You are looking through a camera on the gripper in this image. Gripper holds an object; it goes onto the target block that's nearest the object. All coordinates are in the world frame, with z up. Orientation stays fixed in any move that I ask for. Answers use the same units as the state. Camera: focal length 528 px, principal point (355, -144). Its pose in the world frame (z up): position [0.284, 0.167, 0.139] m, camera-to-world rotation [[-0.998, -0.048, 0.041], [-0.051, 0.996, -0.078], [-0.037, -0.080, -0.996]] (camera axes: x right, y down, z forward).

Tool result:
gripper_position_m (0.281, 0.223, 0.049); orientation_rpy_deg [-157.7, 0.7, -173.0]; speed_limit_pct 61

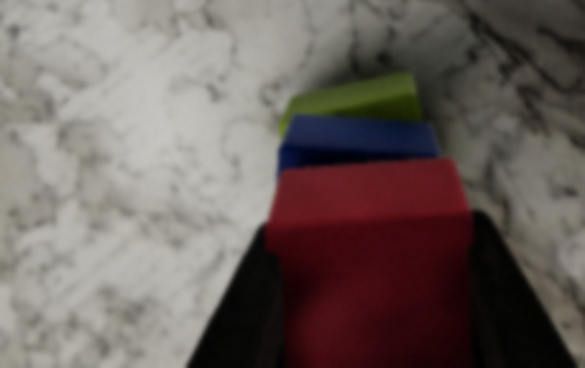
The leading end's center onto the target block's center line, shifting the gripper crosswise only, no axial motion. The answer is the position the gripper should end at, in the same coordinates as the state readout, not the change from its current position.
(0.284, 0.223, 0.049)

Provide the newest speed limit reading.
61%
